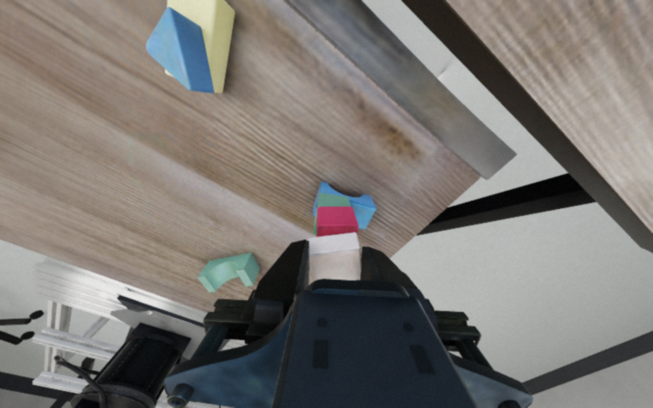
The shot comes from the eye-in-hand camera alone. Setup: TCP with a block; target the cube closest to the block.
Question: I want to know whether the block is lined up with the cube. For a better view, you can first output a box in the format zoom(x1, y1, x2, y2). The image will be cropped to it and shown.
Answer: zoom(300, 190, 400, 290)
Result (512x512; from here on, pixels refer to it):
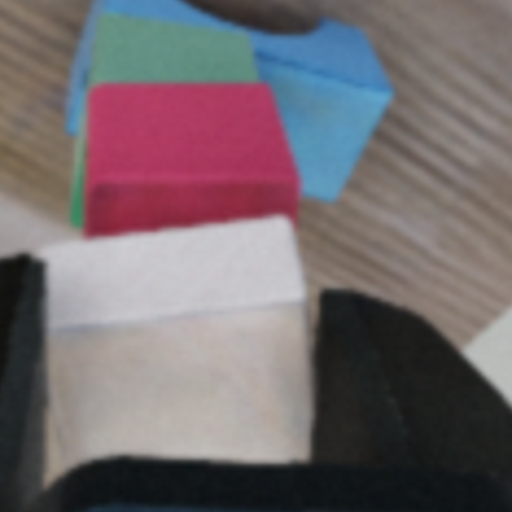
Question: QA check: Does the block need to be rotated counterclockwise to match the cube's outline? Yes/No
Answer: No
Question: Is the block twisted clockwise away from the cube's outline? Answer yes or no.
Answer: No
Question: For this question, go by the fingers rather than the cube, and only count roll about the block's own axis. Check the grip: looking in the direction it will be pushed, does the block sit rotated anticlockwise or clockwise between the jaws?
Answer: It sits rotated anticlockwise between the jaws.
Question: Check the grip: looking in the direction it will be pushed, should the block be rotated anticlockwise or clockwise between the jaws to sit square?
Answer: It should be rotated clockwise between the jaws.
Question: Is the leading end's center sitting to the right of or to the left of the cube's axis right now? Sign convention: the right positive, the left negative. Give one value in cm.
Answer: -0.18
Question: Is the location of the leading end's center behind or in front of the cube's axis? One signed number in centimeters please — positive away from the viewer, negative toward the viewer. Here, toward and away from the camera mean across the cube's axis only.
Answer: -0.46
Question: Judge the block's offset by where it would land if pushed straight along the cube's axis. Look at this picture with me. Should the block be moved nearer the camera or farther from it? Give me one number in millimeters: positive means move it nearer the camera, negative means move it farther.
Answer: -4.6 mm
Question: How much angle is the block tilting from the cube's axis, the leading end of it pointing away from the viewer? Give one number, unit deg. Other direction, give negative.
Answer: -1.7
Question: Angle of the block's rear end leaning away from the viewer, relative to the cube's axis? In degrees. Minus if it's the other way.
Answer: 1.7
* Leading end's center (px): (178, 317)
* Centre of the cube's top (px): (188, 269)
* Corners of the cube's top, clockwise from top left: (83, 177), (303, 181), (282, 351), (83, 349)
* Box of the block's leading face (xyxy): [36, 210, 307, 410]
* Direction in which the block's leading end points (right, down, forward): [0.00, -0.49, 0.87]
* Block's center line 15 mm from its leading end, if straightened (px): (185, 408)
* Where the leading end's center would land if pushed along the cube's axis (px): (173, 244)
